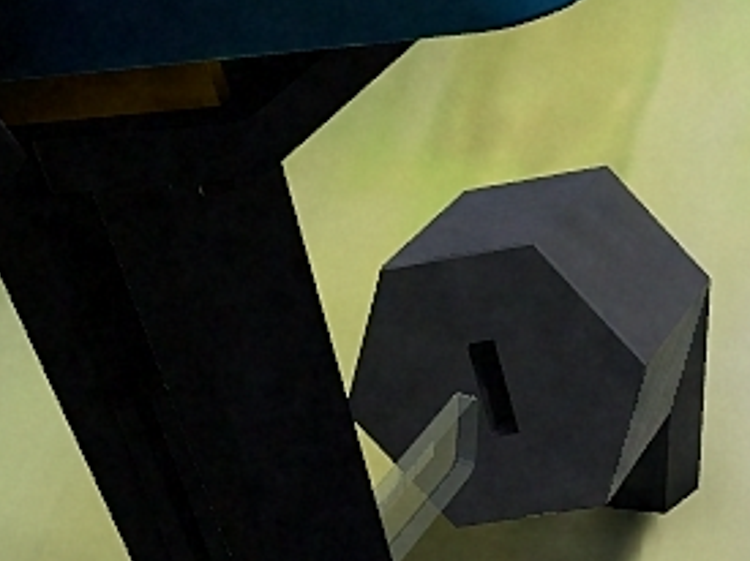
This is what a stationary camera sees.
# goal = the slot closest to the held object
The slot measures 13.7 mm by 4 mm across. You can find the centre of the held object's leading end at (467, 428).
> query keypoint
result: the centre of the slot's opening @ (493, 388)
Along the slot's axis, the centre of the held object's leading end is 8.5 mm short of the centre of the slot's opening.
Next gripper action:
Tilt the held object's tail end 8.5° to the right and 11.1° toward the top of the picture, pivoting on its leading end. Twist it 23.0° anticlockwise, as seen from its tail end. Shift the held object 1.1 mm to the right and 2.7 mm toward the top of the picture. Then slide it straight in.
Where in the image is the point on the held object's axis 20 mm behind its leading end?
(401, 507)
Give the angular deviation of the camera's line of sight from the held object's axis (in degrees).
41.3°
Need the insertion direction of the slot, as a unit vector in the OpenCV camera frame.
[0.19, -0.37, 0.91]
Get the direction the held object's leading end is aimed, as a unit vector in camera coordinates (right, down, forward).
[0.33, -0.52, 0.79]
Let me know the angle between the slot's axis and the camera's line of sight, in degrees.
26.4°
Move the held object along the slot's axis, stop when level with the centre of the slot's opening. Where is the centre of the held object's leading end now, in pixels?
(486, 406)
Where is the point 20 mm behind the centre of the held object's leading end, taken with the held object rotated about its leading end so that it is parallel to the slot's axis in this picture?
(420, 483)
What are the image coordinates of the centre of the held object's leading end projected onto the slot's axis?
(474, 410)
